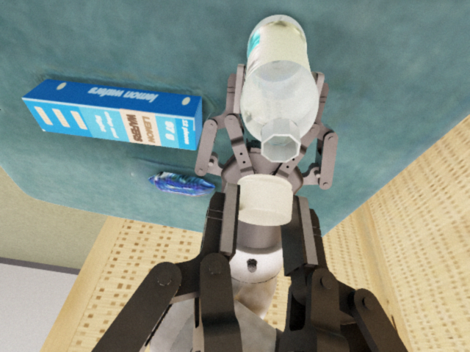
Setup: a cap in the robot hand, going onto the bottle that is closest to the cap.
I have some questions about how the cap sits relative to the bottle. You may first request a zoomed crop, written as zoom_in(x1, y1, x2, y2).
zoom_in(190, 80, 330, 220)
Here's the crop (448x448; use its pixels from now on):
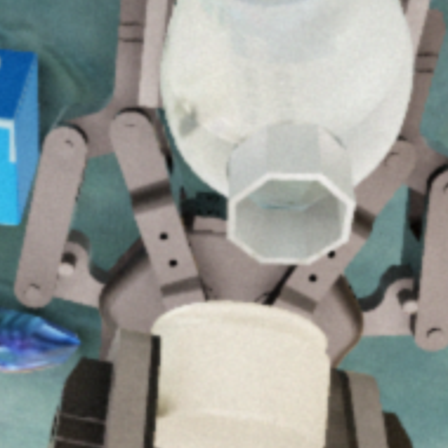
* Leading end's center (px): (237, 338)
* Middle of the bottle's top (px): (289, 221)
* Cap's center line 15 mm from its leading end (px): (231, 421)
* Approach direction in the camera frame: [0.09, -0.76, 0.65]
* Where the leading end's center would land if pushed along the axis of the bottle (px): (239, 223)
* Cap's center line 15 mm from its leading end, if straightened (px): (236, 411)
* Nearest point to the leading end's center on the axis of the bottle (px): (294, 337)
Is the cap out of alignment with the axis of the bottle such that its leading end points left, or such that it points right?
Right
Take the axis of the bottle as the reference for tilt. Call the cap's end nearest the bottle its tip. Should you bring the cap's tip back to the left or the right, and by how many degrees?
The left, 4°
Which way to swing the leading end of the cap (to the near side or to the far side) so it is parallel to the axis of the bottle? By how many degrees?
Far side, 15 degrees
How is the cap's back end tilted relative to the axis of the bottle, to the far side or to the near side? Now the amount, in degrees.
Far side, 15 degrees
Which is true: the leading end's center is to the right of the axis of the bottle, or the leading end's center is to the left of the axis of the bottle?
Left
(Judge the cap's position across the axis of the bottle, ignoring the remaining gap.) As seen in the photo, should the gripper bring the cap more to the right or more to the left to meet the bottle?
It should bring it more to the right.
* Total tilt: 16 degrees
